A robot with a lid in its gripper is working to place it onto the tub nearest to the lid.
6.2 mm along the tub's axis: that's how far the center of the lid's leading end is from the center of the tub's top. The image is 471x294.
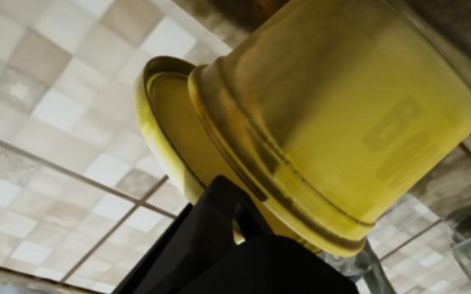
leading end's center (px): x=244, y=144
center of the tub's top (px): x=276, y=153
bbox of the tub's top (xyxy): [186, 70, 358, 257]
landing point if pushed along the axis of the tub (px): x=253, y=136
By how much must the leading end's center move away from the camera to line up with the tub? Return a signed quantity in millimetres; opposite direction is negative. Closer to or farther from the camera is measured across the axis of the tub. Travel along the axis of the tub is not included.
8.3
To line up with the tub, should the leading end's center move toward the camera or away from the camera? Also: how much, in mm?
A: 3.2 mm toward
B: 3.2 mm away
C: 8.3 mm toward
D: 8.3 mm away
D
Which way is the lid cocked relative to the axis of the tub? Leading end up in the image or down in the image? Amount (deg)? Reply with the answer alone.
0.8° down
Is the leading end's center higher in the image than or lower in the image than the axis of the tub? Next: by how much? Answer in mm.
13.6 mm higher
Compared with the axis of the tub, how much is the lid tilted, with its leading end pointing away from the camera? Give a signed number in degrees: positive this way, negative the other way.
-0.4
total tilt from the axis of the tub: 0.8°
